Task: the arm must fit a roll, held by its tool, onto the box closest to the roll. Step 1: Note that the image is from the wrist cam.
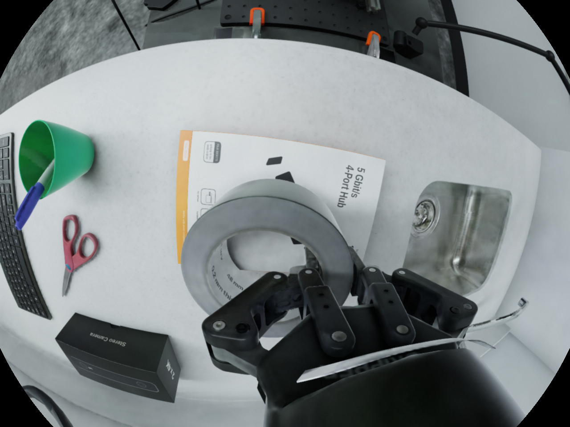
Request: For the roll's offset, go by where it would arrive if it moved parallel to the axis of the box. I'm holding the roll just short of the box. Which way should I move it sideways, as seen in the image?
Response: Right.
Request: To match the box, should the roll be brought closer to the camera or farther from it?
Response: Closer
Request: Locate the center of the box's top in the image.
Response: [282, 211]
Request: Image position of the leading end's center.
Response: [270, 247]
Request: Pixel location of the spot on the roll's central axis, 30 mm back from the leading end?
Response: [267, 267]
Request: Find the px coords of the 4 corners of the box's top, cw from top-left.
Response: [180, 129], [386, 159], [359, 273], [177, 264]
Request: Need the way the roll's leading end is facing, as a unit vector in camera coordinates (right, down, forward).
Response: [0.03, -0.34, 0.94]
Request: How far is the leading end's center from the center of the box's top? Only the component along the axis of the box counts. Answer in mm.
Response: Can't tell exactly from this far: about 4 to 25 mm. A closer look would settle it.
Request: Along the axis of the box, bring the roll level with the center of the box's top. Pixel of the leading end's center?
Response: [268, 239]
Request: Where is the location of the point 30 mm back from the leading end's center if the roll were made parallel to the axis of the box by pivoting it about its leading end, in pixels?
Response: [274, 264]
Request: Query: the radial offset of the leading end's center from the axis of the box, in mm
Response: 29 mm
